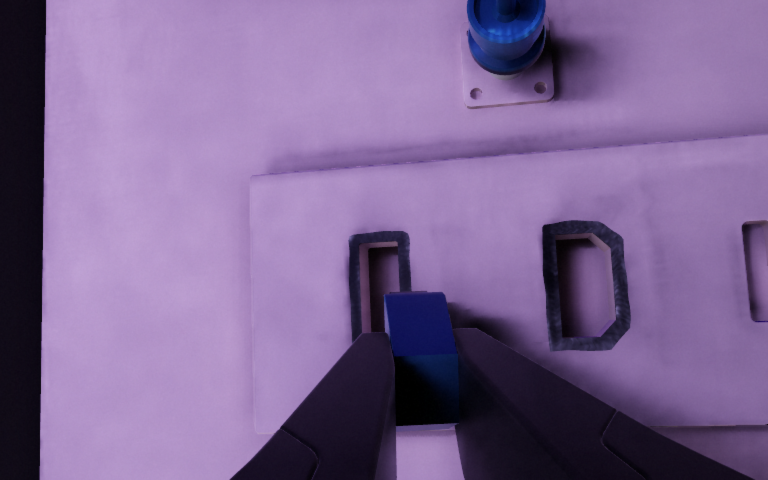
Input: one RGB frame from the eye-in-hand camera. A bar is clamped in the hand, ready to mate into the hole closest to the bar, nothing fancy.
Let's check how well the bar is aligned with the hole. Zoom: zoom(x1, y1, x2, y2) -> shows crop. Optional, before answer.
zoom(220, 80, 620, 480)
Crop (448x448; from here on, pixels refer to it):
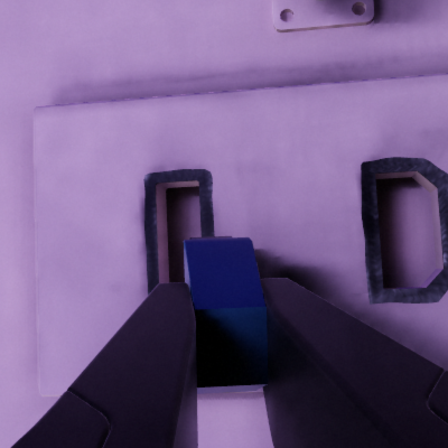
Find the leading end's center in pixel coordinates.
(212, 296)
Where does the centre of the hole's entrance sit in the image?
(179, 239)
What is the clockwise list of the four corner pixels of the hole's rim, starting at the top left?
(154, 182), (199, 179), (204, 298), (158, 299)
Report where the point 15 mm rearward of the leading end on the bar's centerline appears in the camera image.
(222, 323)
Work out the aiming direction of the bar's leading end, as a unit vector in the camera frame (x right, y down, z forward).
[-0.05, -0.10, 0.99]
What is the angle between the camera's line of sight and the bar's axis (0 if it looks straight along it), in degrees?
15
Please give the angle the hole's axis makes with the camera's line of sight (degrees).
10
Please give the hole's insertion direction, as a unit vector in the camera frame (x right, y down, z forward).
[0.17, 0.11, 0.98]
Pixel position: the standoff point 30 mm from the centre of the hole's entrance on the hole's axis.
(137, 231)
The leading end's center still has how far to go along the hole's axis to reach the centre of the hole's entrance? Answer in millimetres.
Hard to tell when looking along the axis: roughly 0 to 13 mm. A look from the side would help.
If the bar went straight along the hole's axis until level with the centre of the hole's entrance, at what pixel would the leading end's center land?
(219, 294)
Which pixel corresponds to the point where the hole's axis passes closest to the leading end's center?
(170, 237)
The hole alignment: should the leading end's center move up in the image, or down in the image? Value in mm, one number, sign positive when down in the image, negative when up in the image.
-9.0
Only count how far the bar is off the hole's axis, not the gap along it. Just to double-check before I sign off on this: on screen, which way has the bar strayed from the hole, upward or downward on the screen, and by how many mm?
Downward, 9.0 mm
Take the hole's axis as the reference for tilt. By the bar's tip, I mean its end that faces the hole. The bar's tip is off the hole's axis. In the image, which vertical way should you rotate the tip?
Down
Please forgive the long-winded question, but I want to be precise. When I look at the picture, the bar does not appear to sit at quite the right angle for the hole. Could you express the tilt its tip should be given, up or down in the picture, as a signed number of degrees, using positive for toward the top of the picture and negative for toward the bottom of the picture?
-12°
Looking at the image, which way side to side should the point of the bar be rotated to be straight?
Right
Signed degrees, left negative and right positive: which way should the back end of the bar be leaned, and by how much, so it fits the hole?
-13°
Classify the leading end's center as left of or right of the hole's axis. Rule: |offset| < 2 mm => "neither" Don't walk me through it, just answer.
right
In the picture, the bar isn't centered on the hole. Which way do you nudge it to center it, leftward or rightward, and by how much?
Leftward, 6.6 mm
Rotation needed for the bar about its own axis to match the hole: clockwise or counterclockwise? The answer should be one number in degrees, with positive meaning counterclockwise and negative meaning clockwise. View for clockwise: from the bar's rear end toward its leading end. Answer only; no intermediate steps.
+1
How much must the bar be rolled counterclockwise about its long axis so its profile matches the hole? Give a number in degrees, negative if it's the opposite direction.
+1
